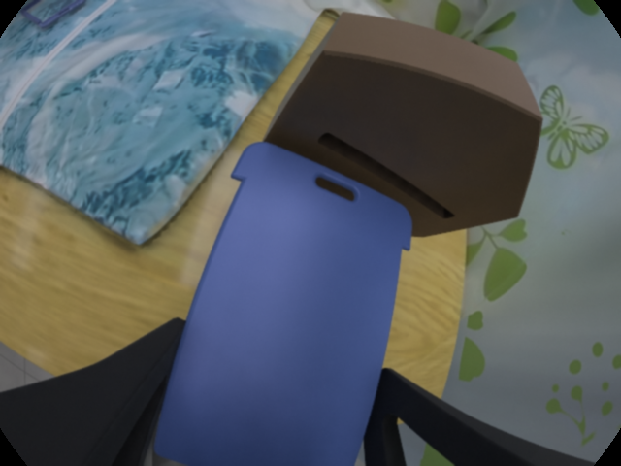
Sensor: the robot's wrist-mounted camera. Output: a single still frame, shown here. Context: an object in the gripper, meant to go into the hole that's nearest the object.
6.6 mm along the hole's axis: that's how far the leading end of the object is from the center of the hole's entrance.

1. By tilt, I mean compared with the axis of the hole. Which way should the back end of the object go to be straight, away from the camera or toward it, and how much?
Away from the camera, 7 degrees.
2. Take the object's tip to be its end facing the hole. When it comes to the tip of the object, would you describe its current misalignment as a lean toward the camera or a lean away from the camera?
Away
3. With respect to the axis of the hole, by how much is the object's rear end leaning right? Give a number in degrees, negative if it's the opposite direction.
1
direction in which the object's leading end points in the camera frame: [0.25, -0.88, 0.41]
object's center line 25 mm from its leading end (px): (323, 236)
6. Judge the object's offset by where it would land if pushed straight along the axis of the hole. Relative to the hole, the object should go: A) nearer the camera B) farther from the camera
B
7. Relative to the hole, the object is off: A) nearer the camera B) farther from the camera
A
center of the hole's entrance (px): (398, 182)
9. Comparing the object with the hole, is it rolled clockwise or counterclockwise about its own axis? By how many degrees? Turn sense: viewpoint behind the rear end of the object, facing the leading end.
8° counterclockwise
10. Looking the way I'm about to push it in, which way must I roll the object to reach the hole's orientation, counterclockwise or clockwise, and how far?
Clockwise, 8°.
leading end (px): (339, 174)
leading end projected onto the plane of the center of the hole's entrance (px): (342, 159)
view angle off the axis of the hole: 58°
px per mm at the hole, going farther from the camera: 1.4
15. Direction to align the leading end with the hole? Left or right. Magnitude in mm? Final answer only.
22.6 mm right
